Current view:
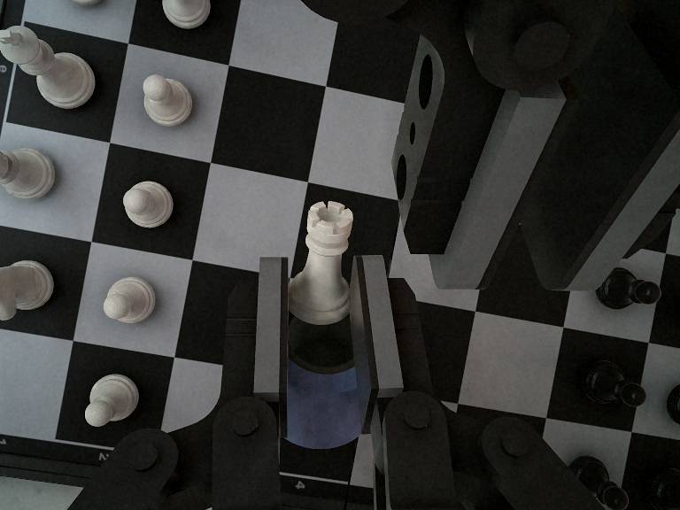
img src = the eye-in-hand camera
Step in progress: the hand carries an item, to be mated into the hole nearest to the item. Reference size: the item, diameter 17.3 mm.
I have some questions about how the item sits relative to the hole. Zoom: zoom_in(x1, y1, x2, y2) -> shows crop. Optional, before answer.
zoom_in(250, 180, 470, 400)
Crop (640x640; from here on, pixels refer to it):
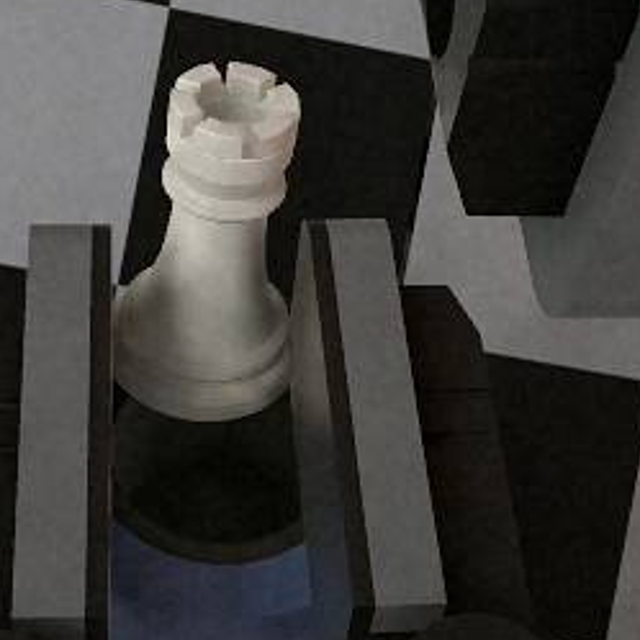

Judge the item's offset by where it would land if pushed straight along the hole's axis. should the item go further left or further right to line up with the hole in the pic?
further right

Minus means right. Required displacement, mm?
-2.7 mm

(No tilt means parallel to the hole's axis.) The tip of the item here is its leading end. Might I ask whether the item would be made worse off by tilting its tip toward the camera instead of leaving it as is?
Yes

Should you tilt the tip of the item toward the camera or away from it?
away

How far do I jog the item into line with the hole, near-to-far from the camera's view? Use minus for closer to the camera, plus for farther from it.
-6.7 mm

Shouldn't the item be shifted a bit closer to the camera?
Yes

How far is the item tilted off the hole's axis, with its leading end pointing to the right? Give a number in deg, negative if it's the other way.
-2

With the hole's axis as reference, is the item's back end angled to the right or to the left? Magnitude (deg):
Right, 2°
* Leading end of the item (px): (199, 356)
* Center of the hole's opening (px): (220, 448)
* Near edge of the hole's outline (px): (212, 543)
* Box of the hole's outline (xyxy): [110, 359, 330, 543]
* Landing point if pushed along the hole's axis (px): (197, 384)
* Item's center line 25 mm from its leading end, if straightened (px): (214, 169)
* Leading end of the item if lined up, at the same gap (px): (223, 420)
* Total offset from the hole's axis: 7.2 mm
